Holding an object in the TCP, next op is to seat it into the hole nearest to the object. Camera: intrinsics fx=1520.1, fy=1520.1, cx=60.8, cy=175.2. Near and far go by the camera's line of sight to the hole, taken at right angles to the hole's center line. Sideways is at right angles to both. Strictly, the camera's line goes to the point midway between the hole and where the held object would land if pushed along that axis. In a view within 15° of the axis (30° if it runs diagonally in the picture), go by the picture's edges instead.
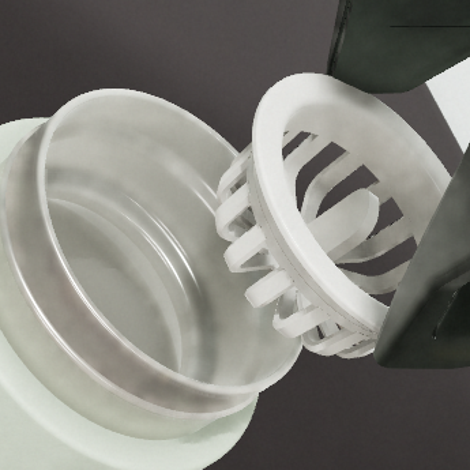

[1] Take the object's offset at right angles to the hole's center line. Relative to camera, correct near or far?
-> Near
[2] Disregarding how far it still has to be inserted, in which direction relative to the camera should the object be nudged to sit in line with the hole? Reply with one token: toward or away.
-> toward
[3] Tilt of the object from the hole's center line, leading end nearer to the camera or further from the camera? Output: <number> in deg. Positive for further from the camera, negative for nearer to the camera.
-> 0
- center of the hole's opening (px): [180, 233]
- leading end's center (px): [292, 262]
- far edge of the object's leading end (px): [338, 225]
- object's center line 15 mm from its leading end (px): [366, 210]
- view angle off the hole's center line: 52°
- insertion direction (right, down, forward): [-0.58, 0.50, 0.64]
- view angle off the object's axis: 55°
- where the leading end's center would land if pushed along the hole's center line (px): [248, 292]
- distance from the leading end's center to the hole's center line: 14 mm
